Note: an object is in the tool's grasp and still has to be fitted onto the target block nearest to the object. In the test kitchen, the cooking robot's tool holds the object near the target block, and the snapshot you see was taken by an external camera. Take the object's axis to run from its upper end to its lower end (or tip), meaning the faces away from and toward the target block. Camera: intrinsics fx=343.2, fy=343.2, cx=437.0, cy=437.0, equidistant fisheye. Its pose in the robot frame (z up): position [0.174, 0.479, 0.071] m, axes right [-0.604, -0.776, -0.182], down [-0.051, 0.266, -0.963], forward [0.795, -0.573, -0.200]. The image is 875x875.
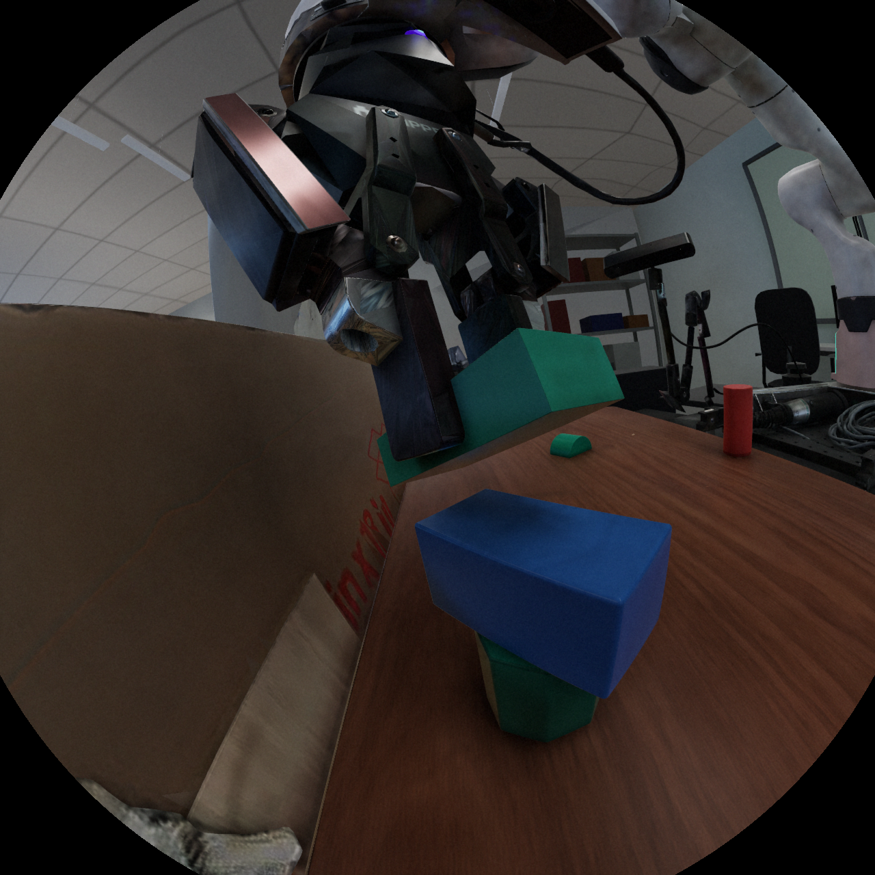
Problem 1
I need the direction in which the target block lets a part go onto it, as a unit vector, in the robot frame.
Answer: [0.00, 0.00, -1.00]

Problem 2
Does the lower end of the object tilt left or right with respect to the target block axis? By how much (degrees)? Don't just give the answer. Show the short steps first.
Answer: Lower end at (492, 450)
10 mm back along its center line: (478, 411)
If it were straight, that would be at (485, 409)
The difference has a component of 7.8 px left
At about 4.17 px/mm, that's 7.8 / 4.17 = 1.9 mm
Its upper end leans asin(1.9 / 10) = 11° that way, so its lower end points right
Answer: 11° right

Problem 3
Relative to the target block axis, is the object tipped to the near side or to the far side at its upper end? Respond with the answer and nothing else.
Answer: Far side

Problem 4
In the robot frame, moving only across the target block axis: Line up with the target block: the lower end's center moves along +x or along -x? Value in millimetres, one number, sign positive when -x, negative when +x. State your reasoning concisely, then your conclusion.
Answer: Move right ≈ 7.4 mm, along [-0.73, -0.68, 0.00]
Move to the far side ≈ -7.5 mm, along [0.68, -0.73, 0.00]
x: 7.4 × -0.73 + -7.5 × 0.68 = -10.5 mm
Answer: 10.5

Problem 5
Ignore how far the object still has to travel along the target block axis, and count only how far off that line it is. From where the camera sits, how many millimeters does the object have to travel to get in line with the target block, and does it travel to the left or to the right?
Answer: 7.4 mm, to the right

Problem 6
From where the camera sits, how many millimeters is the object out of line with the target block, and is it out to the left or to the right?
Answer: 7.4 mm, to the left

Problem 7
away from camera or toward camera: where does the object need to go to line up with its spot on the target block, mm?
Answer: toward camera, 7.5 mm

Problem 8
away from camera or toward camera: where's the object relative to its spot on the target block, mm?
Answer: away from camera, 7.5 mm

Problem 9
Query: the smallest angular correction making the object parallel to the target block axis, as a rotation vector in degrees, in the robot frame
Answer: [-6, -21, 0]

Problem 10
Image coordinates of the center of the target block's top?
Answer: (533, 527)

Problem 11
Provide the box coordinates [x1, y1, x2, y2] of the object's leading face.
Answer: [390, 398, 624, 487]

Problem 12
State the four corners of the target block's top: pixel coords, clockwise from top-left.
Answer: (411, 522), (486, 485), (674, 522), (622, 605)

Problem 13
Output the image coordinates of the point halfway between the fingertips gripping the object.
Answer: (483, 441)

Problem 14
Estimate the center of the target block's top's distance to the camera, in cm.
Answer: 8.2 cm

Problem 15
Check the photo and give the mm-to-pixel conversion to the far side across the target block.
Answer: 2.0

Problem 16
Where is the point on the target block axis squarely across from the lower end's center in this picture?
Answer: (525, 454)

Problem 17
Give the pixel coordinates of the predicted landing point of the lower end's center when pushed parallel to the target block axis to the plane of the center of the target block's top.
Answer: (501, 517)
